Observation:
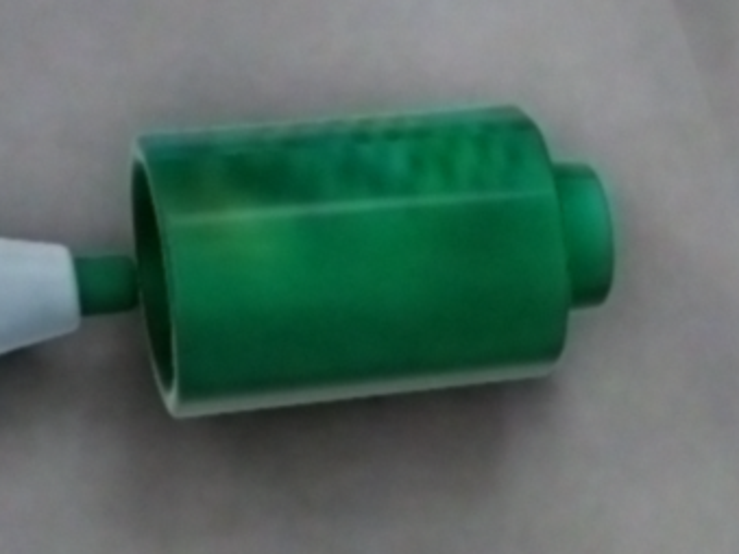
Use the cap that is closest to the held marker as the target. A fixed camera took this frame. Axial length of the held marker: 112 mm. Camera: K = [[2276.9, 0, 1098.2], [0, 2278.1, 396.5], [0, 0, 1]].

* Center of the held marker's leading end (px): x=136, y=281
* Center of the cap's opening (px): x=151, y=276
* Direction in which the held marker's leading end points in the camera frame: [0.87, -0.13, 0.48]
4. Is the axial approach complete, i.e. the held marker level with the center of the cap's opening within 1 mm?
Yes
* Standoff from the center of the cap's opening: 0.7 mm
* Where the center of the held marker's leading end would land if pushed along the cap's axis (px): x=148, y=280
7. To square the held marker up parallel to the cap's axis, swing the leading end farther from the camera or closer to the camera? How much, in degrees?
0°
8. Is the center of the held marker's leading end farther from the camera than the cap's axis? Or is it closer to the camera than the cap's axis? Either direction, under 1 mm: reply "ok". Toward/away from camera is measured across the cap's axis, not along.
Farther
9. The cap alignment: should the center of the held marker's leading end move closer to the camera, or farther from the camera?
Closer
